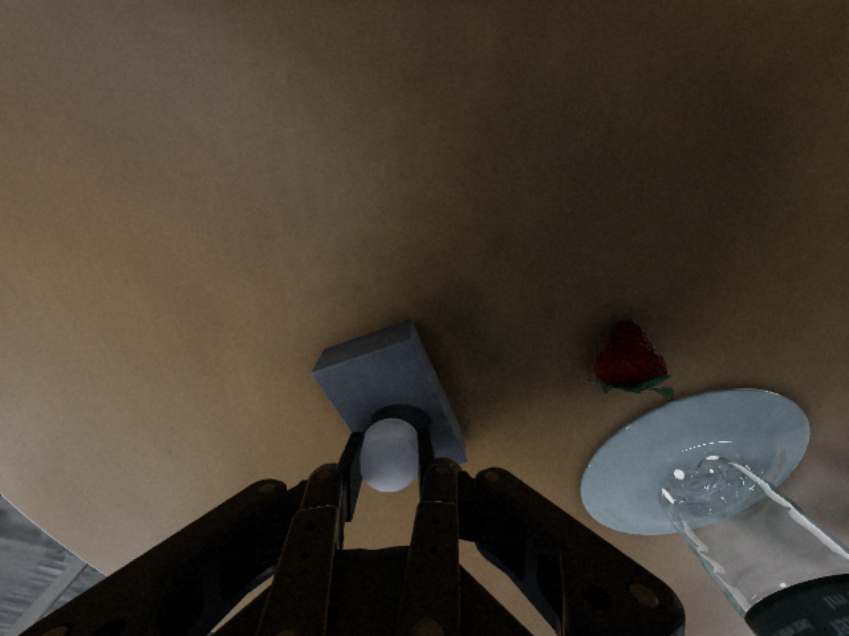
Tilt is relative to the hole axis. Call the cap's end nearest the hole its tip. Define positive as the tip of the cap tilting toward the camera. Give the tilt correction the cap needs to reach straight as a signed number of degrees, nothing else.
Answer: 20

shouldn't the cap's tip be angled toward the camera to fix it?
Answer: yes

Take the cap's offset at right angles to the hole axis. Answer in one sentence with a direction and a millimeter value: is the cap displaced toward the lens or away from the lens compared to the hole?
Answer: It is displaced 6 mm away from the lens.

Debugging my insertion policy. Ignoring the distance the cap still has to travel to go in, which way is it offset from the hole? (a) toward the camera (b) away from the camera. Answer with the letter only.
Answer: b

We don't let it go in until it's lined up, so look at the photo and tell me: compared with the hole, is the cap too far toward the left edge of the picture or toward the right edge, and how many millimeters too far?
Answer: Toward the left edge, 4 mm

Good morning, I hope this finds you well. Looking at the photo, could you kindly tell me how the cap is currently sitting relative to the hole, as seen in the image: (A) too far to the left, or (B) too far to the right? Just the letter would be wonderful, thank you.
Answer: A

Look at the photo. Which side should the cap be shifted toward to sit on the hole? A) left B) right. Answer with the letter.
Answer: B
